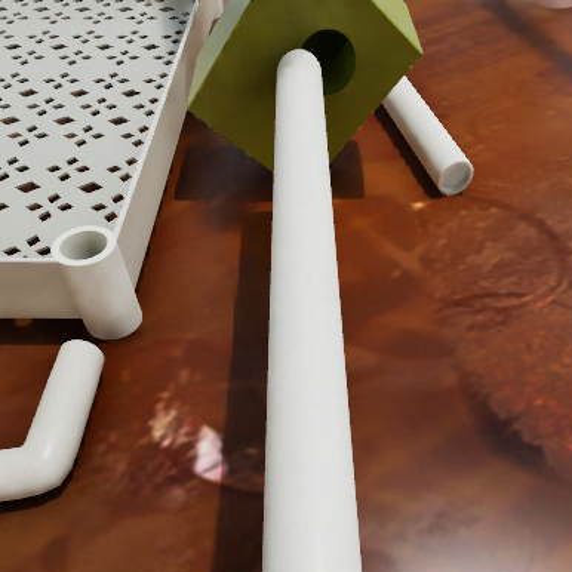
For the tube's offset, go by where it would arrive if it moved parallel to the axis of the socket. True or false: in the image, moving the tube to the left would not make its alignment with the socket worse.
False
